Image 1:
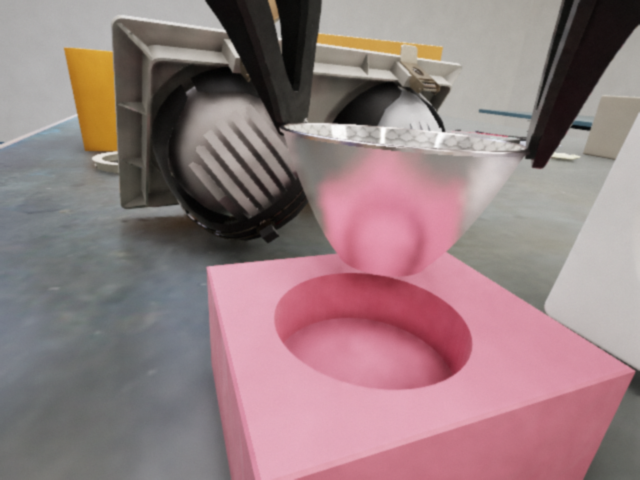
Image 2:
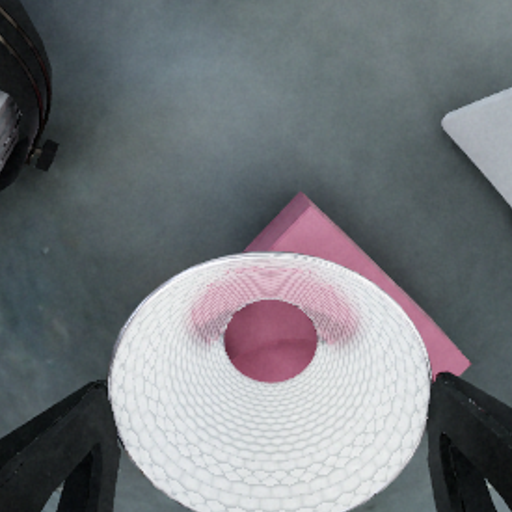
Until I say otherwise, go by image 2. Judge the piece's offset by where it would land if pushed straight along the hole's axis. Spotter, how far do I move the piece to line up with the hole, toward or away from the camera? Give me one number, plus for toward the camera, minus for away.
-28.8 mm
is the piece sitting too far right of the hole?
no
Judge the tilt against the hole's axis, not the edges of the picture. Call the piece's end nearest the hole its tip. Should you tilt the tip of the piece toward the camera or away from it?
toward
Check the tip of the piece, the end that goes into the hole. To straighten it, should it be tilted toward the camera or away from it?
Toward the camera
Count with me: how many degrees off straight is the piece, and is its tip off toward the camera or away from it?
2 degrees, away from the camera.
